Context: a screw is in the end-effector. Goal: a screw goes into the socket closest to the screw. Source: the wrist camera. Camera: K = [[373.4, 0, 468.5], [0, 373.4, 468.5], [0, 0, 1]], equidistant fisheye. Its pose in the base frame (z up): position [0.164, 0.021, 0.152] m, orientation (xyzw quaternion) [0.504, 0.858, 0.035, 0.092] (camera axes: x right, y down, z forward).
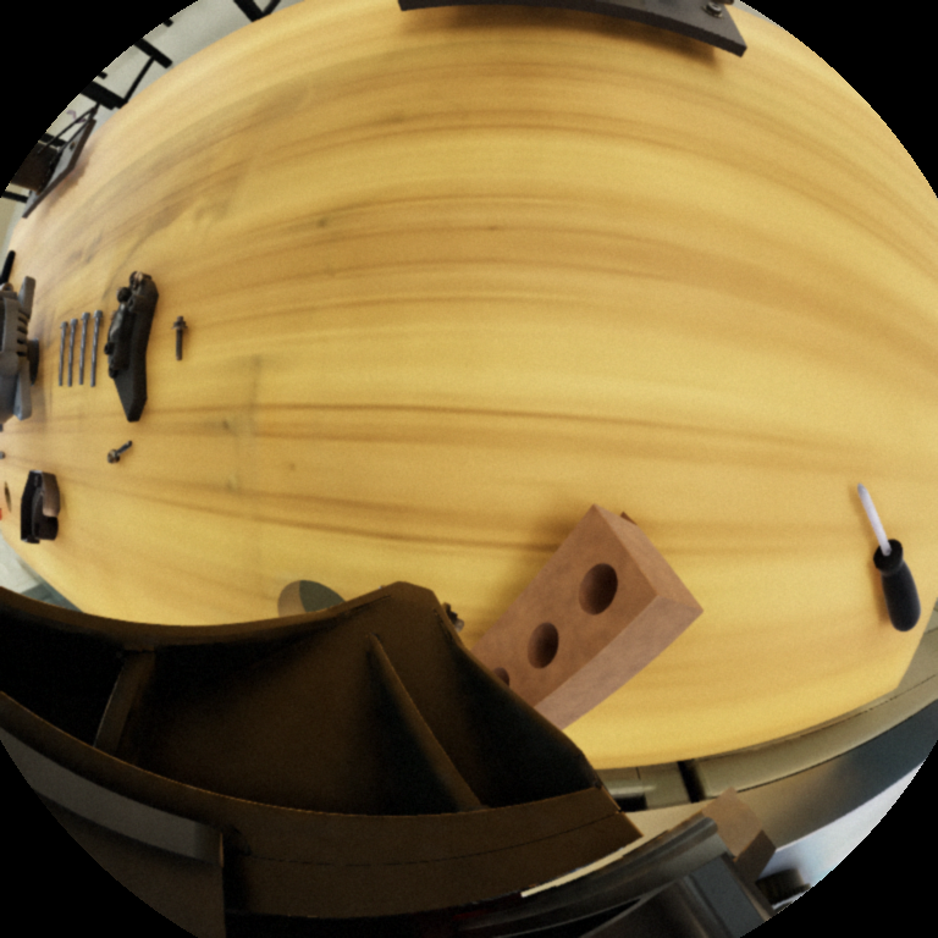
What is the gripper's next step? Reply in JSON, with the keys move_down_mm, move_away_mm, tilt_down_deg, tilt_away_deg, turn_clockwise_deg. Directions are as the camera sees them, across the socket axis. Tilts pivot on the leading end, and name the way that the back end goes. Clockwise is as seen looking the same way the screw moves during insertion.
{"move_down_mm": -0.2, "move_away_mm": -5.4, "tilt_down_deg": 7, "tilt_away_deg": -7, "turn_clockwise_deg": 0}
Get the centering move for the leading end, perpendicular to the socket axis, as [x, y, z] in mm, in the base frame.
[-3.4, 1.5, 4.0]
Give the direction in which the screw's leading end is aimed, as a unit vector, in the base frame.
[0.02, 0.98, -0.19]
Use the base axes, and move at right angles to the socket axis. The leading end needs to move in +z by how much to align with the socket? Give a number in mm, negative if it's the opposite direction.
+4.0
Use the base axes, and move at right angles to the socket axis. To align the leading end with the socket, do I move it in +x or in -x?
-x
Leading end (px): (461, 626)
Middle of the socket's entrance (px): (542, 645)
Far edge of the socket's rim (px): (528, 642)
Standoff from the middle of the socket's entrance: 27.3 mm
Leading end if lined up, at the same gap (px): (469, 628)
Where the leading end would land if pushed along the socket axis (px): (532, 644)
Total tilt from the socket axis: 10 degrees
